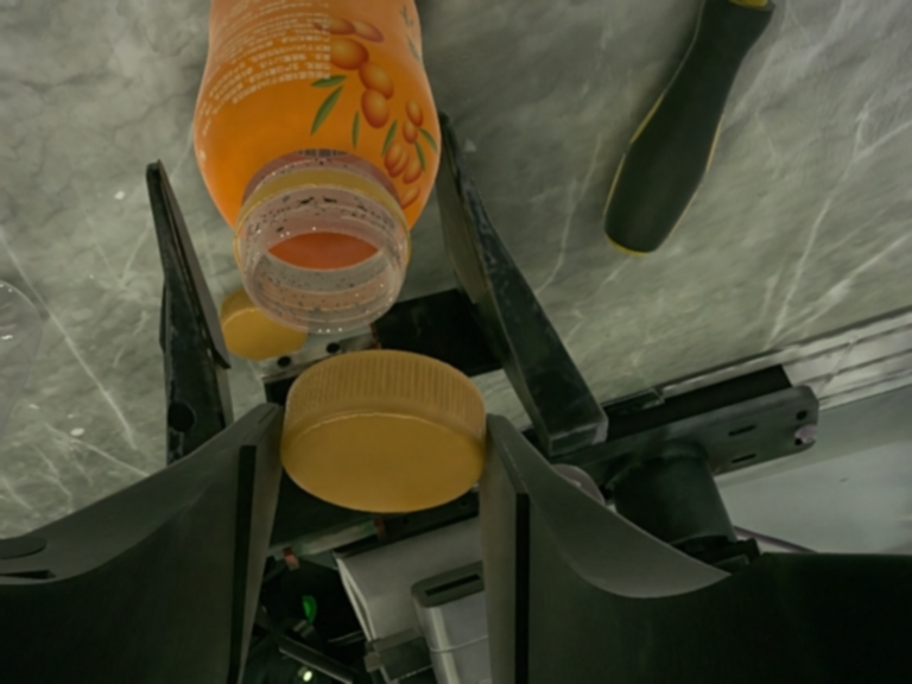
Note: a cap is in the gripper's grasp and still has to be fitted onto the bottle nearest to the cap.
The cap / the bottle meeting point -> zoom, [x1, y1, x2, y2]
[200, 150, 620, 570]
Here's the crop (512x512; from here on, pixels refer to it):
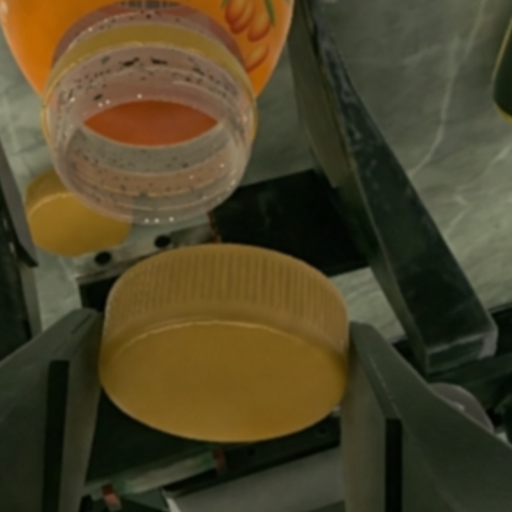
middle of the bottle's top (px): [153, 164]
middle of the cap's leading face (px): [228, 320]
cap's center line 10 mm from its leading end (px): [224, 371]
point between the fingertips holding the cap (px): [229, 312]
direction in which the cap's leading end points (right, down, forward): [0.00, -0.76, 0.65]
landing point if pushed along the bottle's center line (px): [216, 183]

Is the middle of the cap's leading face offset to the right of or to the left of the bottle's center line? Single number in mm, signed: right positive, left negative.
11.5

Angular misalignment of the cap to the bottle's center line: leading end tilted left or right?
right

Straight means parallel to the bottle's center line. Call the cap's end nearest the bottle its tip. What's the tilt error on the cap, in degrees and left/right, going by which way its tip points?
8° right

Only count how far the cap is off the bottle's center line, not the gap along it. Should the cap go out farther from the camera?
No

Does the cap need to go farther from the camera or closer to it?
Closer to the camera, by 5.9 mm.

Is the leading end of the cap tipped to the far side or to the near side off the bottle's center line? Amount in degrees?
1 deg to the far side

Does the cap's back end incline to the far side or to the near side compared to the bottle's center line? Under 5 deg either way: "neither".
neither
